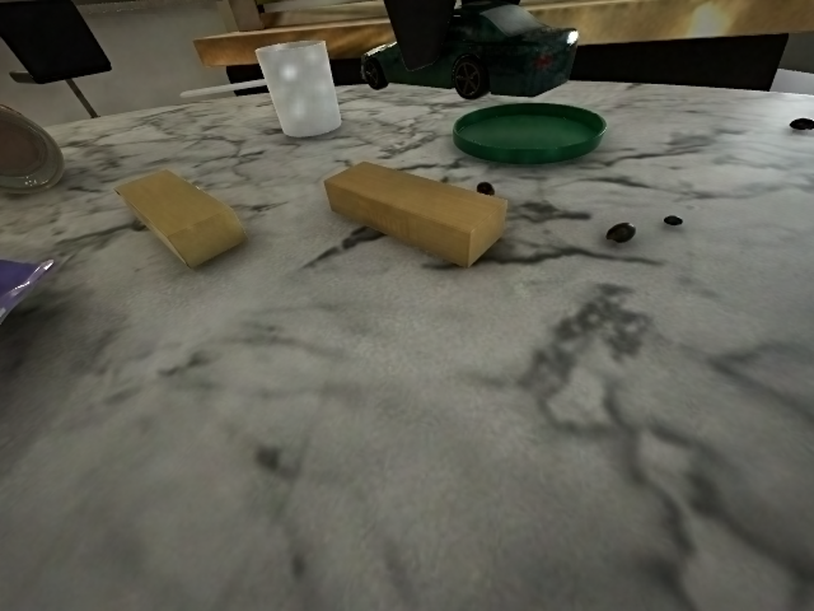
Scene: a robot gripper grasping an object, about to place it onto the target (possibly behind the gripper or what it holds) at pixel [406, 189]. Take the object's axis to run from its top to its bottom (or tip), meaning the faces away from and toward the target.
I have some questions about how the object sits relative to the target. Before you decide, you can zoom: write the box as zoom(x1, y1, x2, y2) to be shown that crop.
zoom(230, 0, 650, 420)
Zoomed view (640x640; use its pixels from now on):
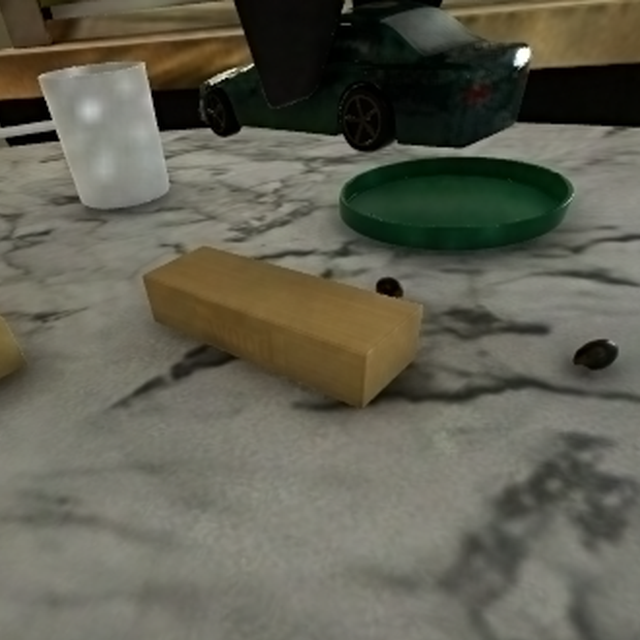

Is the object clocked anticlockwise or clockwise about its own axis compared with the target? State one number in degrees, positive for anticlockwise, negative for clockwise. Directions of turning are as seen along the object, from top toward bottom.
-6.4

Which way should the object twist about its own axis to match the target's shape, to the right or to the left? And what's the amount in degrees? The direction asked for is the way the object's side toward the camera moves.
6.4° right

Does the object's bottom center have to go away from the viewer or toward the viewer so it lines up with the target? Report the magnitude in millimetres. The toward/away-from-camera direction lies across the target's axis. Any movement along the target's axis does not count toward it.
8.8 mm toward

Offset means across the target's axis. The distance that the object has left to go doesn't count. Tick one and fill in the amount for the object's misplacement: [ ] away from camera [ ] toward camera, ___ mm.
Away from camera, 8.8 mm

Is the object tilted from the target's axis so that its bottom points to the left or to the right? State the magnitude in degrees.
1.0° right

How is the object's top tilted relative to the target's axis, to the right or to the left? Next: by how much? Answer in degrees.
1.0° left
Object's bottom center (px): x=319, y=131
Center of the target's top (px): x=268, y=288
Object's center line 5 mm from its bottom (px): x=319, y=102
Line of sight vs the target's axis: 65.1°

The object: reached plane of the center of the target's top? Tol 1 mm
No
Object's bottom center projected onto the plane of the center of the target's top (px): x=320, y=270
